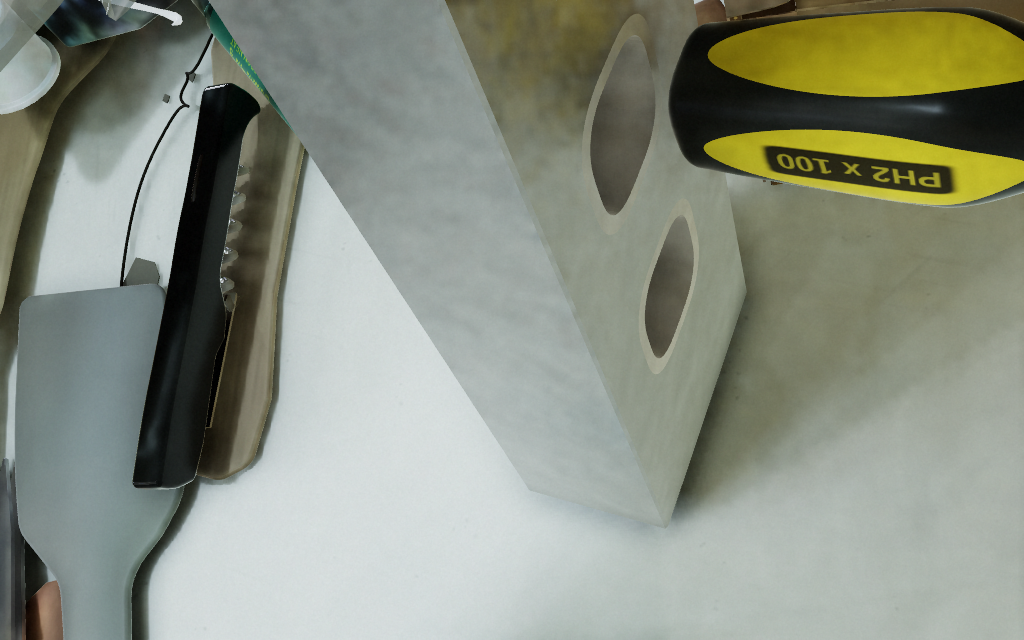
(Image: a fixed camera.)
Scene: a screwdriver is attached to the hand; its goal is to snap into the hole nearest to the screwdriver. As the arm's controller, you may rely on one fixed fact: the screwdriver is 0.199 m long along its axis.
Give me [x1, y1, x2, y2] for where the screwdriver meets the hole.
[484, 0, 1024, 540]
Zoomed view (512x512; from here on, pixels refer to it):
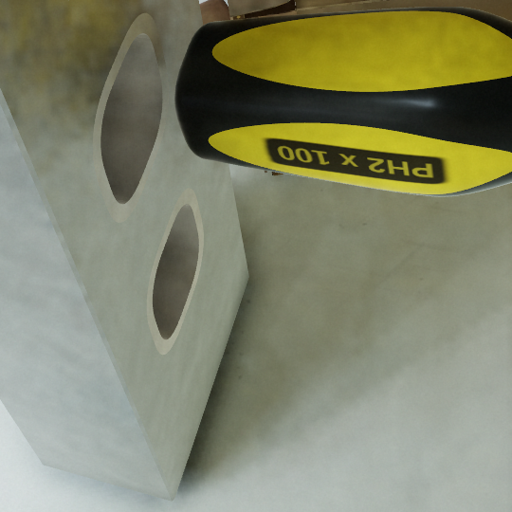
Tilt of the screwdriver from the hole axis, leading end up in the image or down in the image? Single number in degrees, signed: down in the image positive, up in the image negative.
4
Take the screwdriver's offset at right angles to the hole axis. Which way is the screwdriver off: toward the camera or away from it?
Away from the camera, 10.9 mm.
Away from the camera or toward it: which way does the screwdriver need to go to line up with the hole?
toward
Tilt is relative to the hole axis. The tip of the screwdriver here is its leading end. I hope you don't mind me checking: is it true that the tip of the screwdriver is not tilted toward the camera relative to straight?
Yes
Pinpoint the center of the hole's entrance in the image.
x=133, y=120
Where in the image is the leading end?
x=190, y=90
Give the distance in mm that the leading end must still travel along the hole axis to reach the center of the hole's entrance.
6.2 mm
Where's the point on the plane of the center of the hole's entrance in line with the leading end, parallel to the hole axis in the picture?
x=158, y=86
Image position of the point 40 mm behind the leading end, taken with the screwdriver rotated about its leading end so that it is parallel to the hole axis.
x=415, y=119
